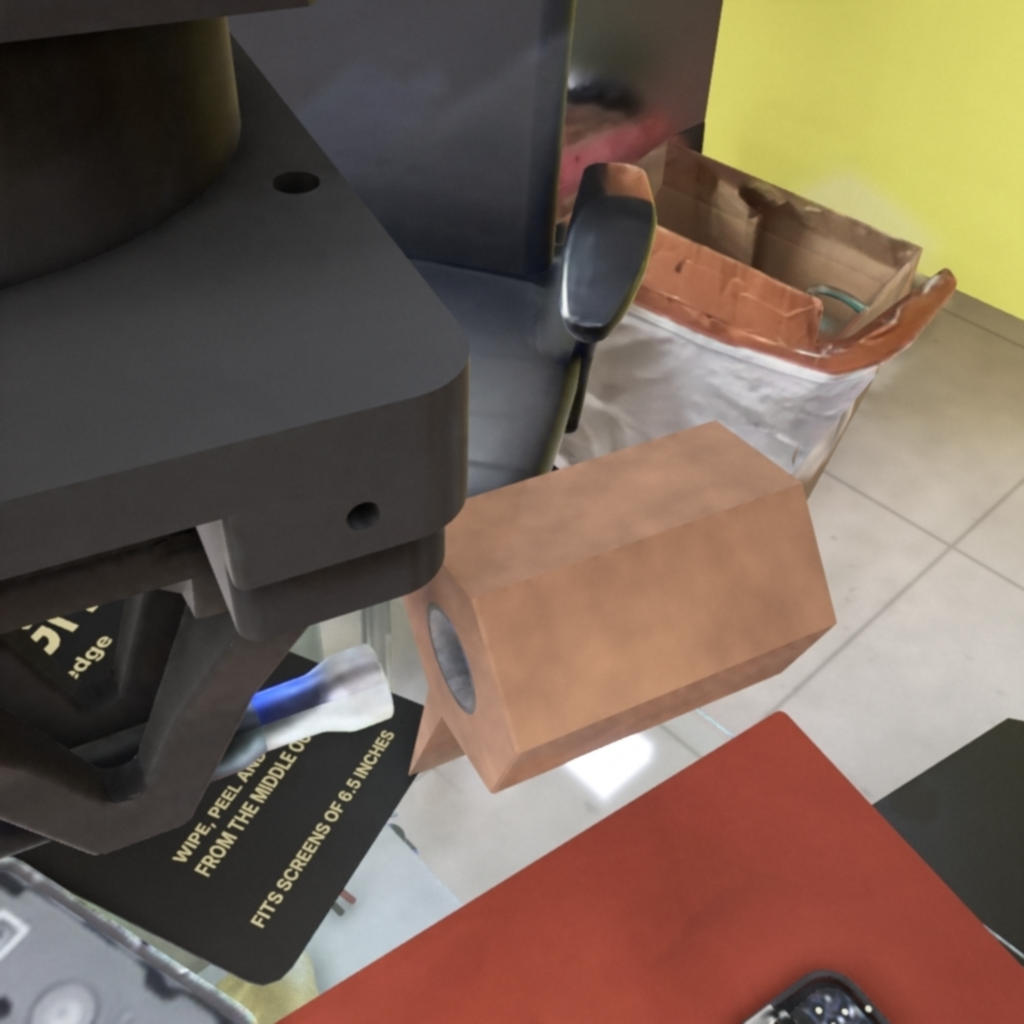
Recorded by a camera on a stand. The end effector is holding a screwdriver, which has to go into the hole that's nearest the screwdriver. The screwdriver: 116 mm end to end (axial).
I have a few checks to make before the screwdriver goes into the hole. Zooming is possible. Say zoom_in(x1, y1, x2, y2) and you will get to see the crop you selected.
zoom_in(260, 490, 590, 820)
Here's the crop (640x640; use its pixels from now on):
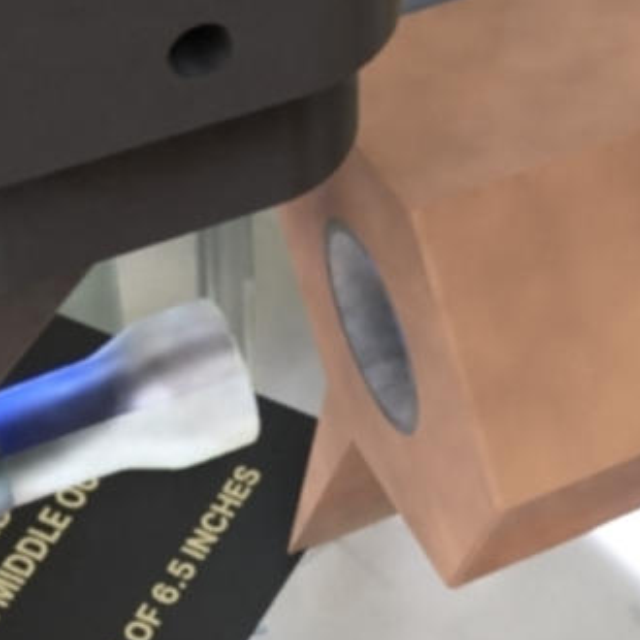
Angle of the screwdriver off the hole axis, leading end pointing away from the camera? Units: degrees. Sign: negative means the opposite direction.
0
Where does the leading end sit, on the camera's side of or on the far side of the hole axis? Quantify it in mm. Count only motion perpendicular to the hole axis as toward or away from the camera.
camera's side, 1.8 mm
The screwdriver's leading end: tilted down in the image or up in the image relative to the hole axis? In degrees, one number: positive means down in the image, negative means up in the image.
0
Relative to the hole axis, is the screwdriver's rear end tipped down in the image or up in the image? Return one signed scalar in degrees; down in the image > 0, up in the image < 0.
0
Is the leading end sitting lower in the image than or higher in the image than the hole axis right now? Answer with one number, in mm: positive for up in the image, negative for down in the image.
0.7
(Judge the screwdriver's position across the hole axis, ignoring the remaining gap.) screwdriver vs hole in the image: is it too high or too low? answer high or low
high
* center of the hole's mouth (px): (369, 326)
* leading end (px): (232, 367)
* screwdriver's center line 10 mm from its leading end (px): (114, 410)
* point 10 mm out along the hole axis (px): (258, 367)
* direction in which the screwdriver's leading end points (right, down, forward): [0.89, -0.29, 0.34]
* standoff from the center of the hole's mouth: 12.4 mm
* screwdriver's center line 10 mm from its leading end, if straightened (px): (114, 411)
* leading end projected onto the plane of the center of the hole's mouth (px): (371, 316)
